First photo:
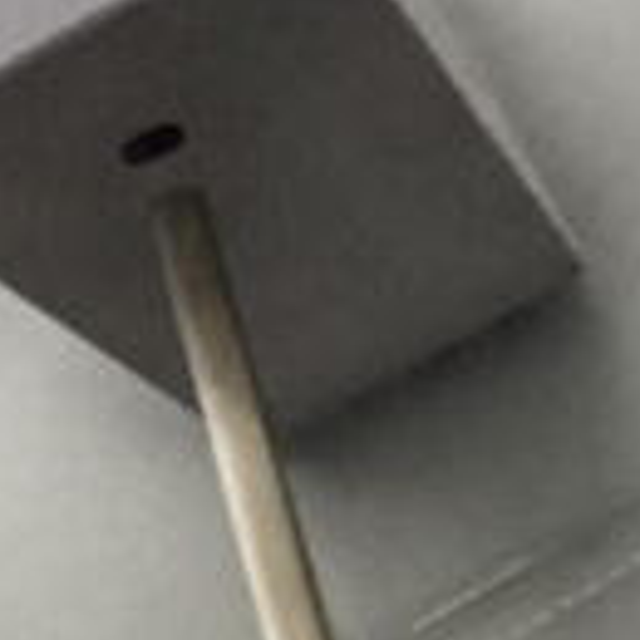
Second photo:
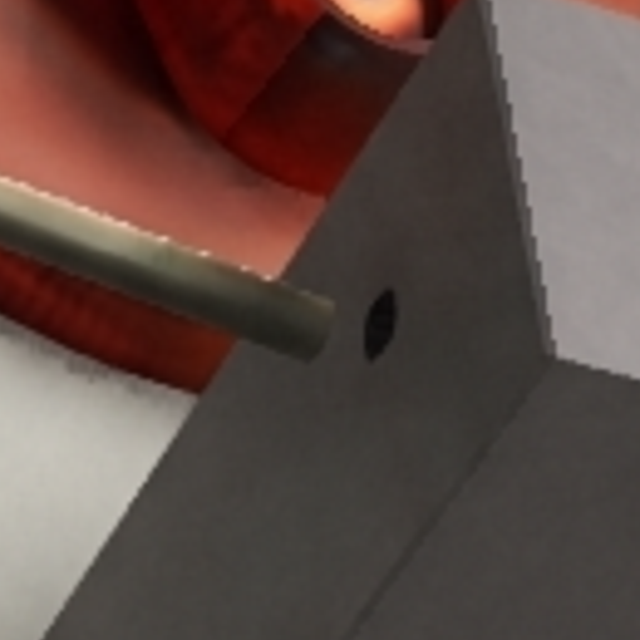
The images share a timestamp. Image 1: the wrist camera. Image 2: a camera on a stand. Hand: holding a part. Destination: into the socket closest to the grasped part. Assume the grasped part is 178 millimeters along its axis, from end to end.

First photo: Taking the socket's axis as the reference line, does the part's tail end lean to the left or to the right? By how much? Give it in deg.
7 deg left
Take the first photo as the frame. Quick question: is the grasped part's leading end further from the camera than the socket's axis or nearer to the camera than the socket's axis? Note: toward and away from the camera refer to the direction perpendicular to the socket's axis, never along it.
further
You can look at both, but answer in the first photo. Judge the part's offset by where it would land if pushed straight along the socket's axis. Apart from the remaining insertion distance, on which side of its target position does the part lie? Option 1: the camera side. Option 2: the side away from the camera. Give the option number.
2
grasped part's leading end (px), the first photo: [177, 201]
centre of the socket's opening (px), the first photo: [152, 144]
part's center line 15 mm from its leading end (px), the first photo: [233, 405]
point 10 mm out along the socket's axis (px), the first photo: [203, 268]
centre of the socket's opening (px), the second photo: [380, 324]
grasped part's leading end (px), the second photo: [319, 332]
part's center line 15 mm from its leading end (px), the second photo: [131, 261]
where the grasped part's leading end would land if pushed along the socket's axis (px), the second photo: [362, 344]
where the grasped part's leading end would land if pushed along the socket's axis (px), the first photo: [159, 159]
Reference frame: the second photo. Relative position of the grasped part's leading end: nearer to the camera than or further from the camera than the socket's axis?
further
